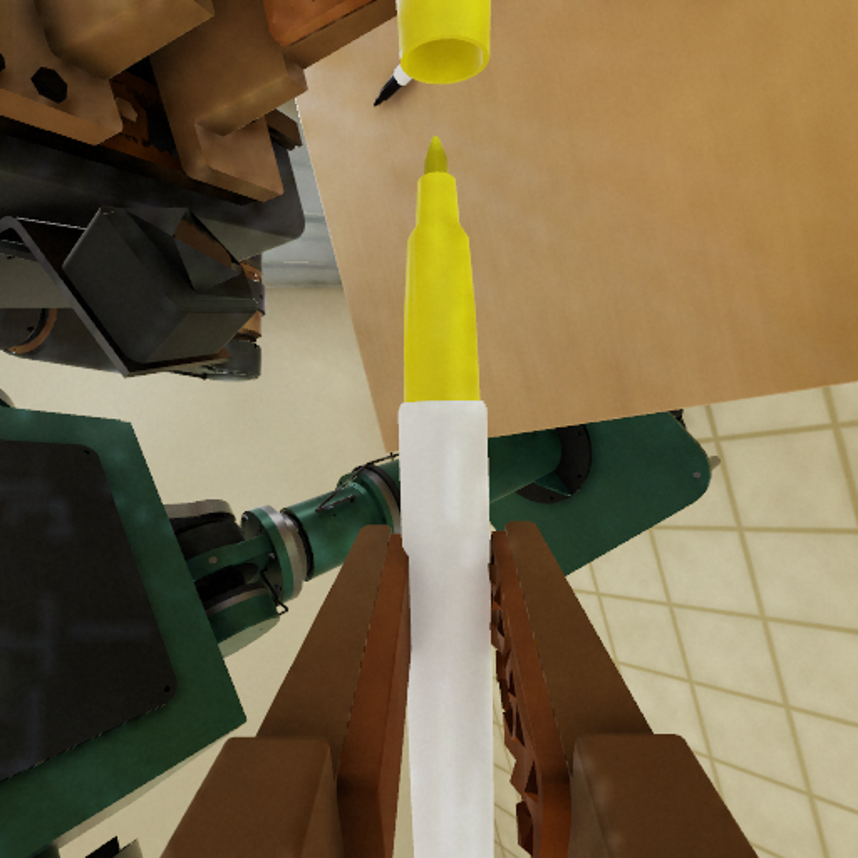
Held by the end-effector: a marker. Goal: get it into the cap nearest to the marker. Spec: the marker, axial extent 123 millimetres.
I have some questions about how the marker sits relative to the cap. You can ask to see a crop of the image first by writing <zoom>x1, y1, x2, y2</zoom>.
<zoom>250, 0, 650, 400</zoom>
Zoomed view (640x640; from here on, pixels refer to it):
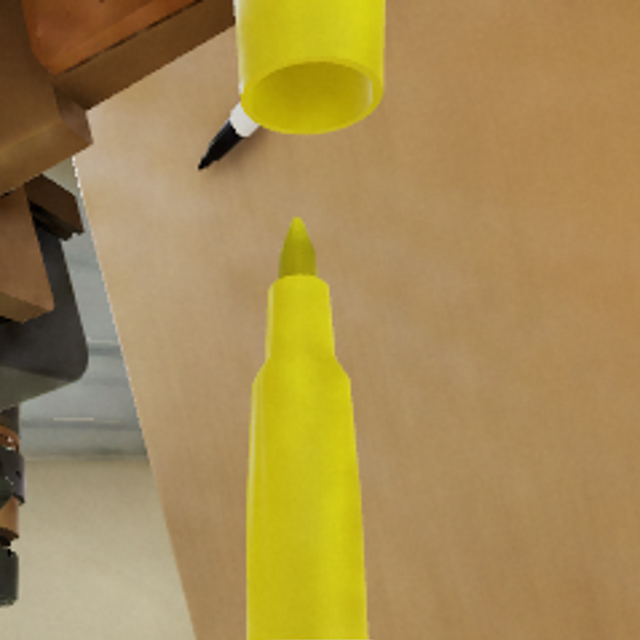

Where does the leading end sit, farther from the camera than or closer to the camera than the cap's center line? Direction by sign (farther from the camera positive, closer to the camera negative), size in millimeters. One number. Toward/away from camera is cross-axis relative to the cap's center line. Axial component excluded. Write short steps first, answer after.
Leading end at (296, 221), cap at (311, 99)
Gap along the axis ≈ 13.0 mm
Pushed straight in, it lands at (291, 39)
Its miss has a component of 60.7 px closer to the camera
Scale that way ≈ 6.73 px/mm
Offset = 60.7 / 6.73 = 9.0 mm
Answer: -9.0

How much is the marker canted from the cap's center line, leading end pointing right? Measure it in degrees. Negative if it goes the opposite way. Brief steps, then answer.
Leading end at (296, 221)
30 mm back along its center line: (305, 573)
If it were straight, that would be at (308, 575)
The difference has a component of 1.2 px left
At about 11.06 px/mm, that's 1.2 / 11.06 = 0.1 mm
Its tail end leans asin(0.1 / 30) = 0° that way
Answer: 0

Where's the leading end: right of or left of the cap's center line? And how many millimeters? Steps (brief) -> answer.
Leading end at (296, 221), cap at (311, 99)
Gap along the axis ≈ 13.0 mm
Pushed straight in, it lands at (291, 39)
Its miss has a component of 18.7 px left
Scale that way ≈ 11.55 px/mm
Offset = 18.7 / 11.55 = 1.6 mm
Answer: left, 1.6 mm

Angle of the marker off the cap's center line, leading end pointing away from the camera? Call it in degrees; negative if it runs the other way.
14
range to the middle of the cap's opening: 8.6 cm
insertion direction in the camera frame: [-0.04, -0.97, -0.24]
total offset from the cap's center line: 9.2 mm
